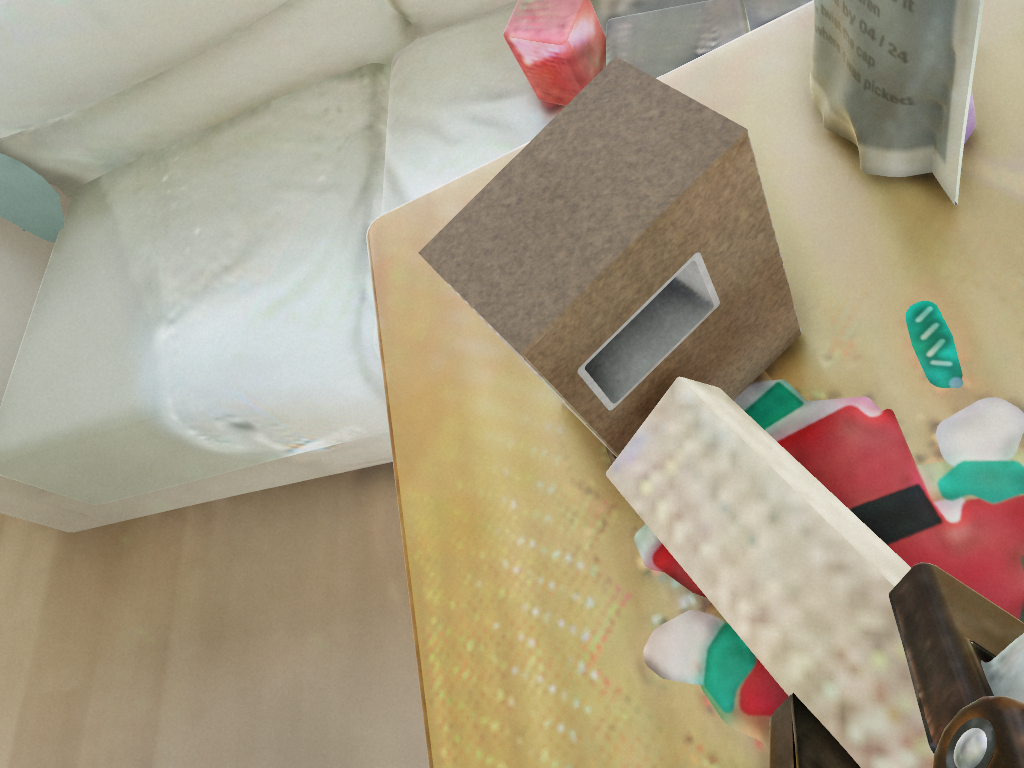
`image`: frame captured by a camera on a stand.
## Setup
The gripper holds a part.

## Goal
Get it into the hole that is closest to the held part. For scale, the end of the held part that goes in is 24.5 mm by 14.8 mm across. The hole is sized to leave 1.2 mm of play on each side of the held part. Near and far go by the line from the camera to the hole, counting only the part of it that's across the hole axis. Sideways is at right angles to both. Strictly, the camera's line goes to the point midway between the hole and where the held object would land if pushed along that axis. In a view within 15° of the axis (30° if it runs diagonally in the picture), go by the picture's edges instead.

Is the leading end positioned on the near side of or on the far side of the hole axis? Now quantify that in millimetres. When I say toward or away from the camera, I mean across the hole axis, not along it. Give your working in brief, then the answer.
Leading end at (661, 429), hole at (652, 335)
Gap along the axis ≈ 7.0 mm
Pushed straight in, it lands at (637, 407)
Its miss has a component of 37.7 px to the far side
Scale that way ≈ 2.57 px/mm
Offset = 37.7 / 2.57 = 14.7 mm
Final answer: far side, 14.7 mm
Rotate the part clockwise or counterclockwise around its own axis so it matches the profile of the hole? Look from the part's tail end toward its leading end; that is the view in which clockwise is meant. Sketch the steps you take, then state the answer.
Across its leading end, its midline runs from (625, 476) to (699, 380)
Matched to the hole, that would run from (613, 471) to (709, 387)
So it's rolled about 23° counterclockwise
Final answer: clockwise
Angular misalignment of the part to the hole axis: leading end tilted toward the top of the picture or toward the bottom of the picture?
up
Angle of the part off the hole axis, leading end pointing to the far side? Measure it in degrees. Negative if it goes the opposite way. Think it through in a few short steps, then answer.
If it were straight, the part would be seen about 65° from end-on
It's seen about 61° from end-on
Its tail end leans 65 - 61 = 4° to the near side, so its leading end points to the far side
Final answer: 4
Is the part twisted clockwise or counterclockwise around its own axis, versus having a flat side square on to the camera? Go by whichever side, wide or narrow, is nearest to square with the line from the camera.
counterclockwise
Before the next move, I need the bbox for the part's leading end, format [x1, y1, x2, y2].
[602, 374, 719, 479]
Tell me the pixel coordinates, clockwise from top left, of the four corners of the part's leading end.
(677, 374), (719, 385), (647, 479), (602, 474)
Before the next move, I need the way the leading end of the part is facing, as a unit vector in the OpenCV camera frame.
[-0.49, -0.61, 0.62]
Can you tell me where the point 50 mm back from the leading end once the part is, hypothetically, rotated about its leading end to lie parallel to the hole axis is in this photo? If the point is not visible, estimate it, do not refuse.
(875, 628)
